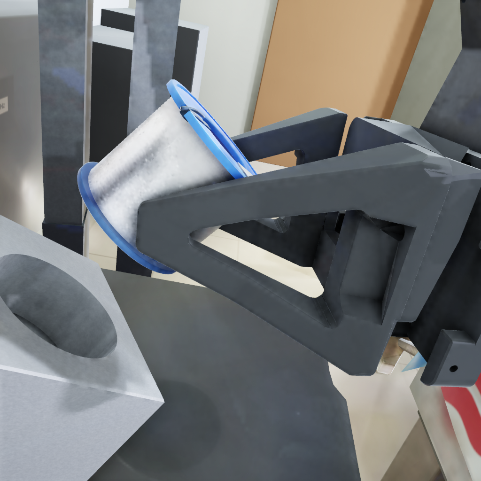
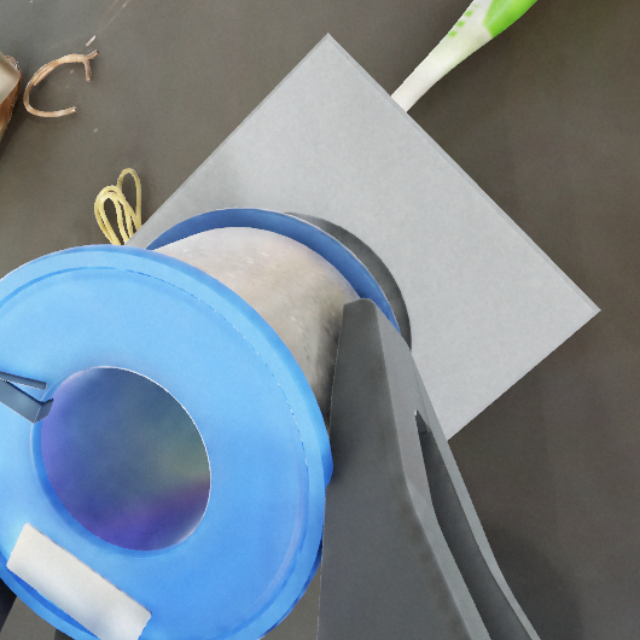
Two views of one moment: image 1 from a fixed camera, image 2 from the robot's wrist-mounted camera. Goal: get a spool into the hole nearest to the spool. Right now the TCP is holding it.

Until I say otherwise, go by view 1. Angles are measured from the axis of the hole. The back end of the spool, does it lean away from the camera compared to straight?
No

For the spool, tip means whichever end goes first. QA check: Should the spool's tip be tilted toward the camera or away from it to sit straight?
The tip should be tilted 10° toward the camera.

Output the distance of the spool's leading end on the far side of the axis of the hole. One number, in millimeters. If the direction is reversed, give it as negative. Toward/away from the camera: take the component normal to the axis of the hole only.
+3.0

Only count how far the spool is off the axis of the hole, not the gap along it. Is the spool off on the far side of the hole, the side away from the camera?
Yes

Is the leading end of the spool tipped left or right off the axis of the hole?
Left
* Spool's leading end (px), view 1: (132, 219)
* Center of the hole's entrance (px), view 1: (60, 303)
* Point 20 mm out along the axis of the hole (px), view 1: (99, 262)
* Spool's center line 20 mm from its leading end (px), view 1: (175, 182)
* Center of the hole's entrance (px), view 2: (280, 341)
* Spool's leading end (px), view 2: (251, 362)
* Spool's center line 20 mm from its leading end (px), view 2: (196, 404)
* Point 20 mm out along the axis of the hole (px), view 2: (258, 357)
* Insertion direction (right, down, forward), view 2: [0.25, -0.10, 0.96]
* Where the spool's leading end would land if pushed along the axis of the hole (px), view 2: (294, 329)
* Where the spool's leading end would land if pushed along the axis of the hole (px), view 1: (59, 297)

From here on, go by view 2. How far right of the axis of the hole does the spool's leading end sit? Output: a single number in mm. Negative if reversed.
+2.8

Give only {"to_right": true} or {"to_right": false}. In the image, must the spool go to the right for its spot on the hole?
{"to_right": false}
